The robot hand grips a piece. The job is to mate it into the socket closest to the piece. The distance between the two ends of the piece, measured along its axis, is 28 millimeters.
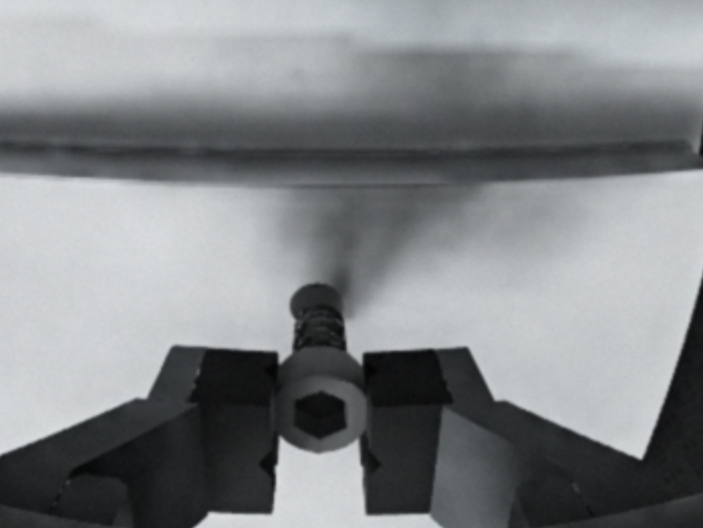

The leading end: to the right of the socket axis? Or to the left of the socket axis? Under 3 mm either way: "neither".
neither
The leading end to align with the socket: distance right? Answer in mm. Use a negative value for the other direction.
0
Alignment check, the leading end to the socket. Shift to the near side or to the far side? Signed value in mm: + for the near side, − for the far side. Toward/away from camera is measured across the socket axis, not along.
2
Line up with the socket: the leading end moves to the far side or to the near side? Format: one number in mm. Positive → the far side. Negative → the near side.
-2
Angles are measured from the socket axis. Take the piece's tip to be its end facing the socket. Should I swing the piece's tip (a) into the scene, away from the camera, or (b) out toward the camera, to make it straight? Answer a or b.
b
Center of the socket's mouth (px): [317, 306]
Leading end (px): [319, 324]
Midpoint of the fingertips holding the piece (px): [320, 388]
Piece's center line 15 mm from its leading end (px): [319, 367]
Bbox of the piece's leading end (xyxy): [294, 302, 344, 346]
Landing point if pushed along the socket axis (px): [319, 317]
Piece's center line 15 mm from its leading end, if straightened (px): [321, 380]
